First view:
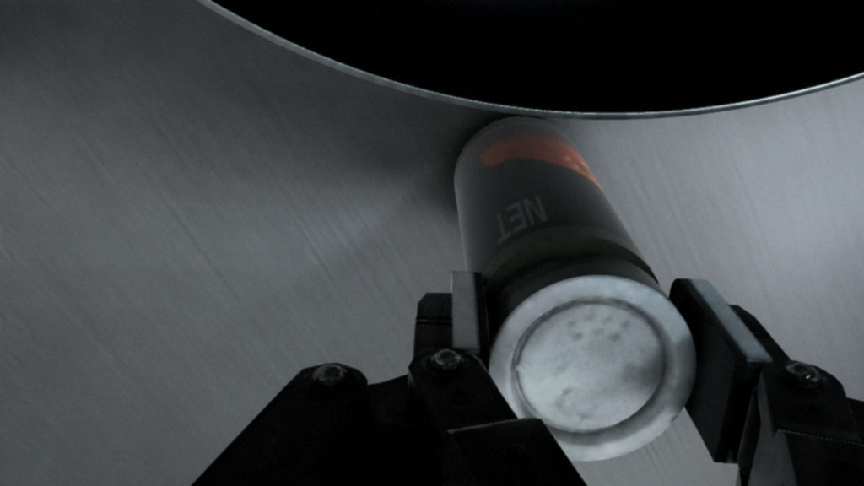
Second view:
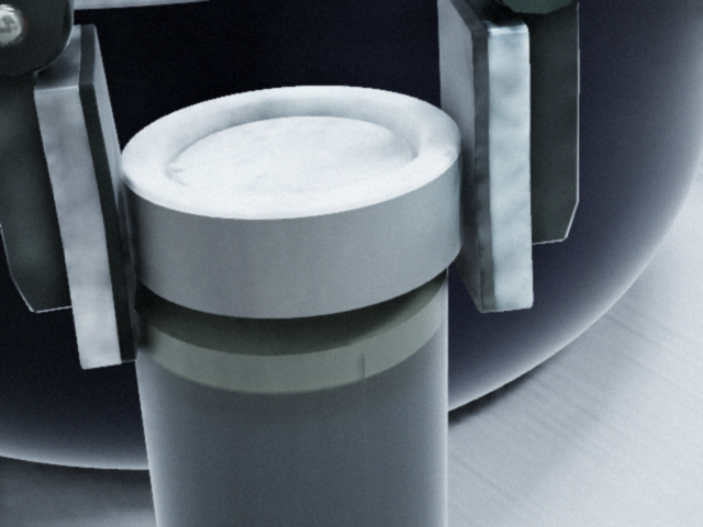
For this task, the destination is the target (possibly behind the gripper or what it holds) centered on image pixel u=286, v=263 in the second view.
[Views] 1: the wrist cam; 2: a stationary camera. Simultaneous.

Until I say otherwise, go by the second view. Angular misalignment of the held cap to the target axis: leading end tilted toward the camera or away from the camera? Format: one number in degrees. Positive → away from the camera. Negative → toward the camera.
-5
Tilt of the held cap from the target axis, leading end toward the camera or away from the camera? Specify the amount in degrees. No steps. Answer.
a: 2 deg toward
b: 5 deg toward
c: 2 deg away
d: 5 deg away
b
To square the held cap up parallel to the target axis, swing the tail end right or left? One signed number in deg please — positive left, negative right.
-1
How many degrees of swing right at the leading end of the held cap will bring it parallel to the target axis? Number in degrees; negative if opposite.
-1
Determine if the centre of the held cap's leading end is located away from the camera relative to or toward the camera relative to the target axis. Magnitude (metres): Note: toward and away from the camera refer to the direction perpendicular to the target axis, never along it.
0.0022 m toward
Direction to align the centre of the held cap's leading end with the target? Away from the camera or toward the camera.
away
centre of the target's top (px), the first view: (569, 321)
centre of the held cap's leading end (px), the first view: (578, 343)
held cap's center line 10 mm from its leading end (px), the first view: (588, 366)
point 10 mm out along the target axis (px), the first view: (577, 348)
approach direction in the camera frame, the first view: [-0.01, -0.43, 0.90]
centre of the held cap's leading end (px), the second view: (297, 240)
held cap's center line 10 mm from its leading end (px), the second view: (291, 164)
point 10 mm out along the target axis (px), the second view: (280, 193)
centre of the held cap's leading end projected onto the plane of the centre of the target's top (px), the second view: (300, 271)
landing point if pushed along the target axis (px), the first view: (574, 331)
